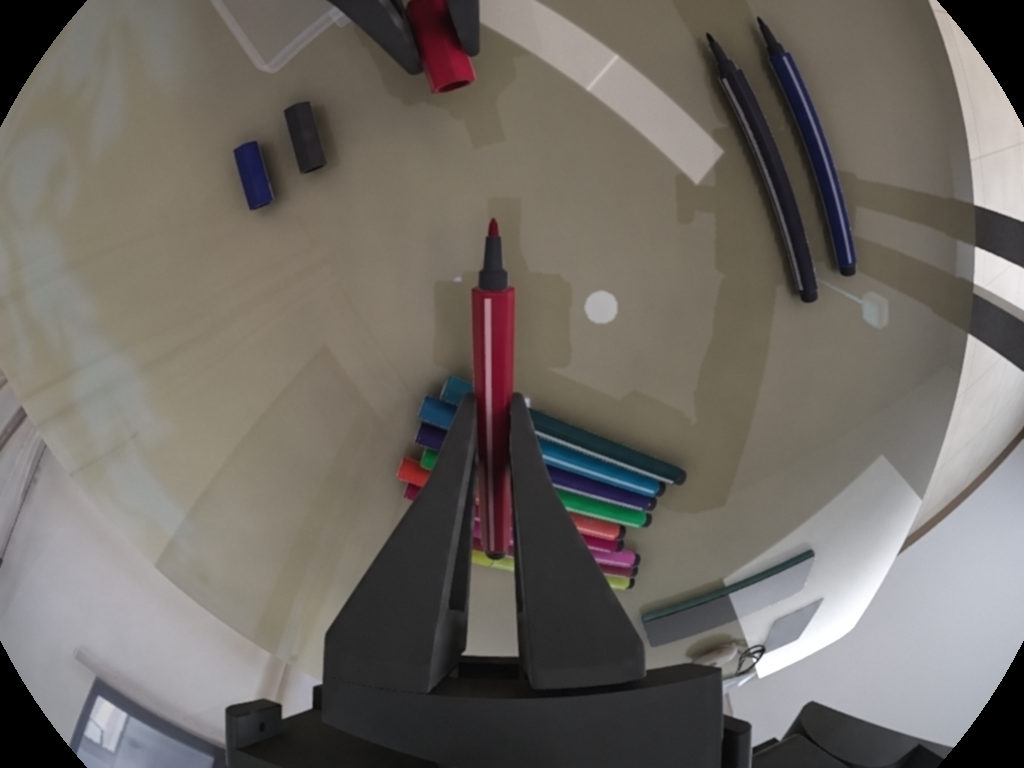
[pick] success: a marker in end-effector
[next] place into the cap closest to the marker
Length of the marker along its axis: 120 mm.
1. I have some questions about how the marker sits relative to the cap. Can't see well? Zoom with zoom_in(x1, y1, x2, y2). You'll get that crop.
zoom_in(280, 30, 710, 460)
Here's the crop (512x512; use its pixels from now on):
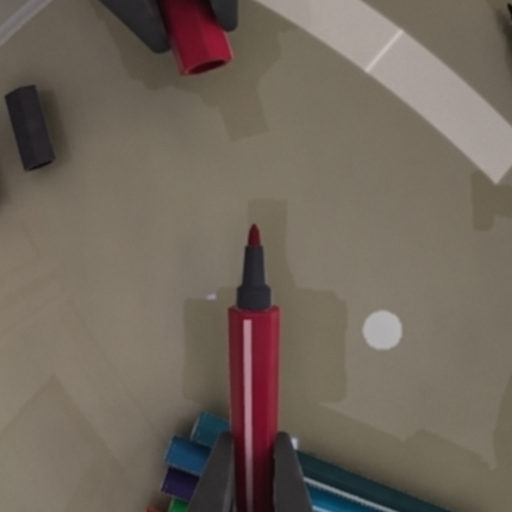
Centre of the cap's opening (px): [206, 67]
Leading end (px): [254, 223]
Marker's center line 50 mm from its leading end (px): [254, 441]
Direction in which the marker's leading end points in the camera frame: [0.02, -0.88, -0.48]
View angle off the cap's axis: 76 degrees
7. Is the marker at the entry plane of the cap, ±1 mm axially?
No
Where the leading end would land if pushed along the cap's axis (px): [202, 59]
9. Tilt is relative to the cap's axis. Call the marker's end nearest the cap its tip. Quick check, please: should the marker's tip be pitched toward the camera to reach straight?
Yes
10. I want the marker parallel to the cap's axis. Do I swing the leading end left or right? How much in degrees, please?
Left, 17 degrees
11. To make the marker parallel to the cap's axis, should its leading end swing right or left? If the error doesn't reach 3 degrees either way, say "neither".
Left
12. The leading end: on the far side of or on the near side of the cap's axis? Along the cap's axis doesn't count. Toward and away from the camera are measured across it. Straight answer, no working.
Near side
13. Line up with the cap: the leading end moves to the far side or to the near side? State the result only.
Far side
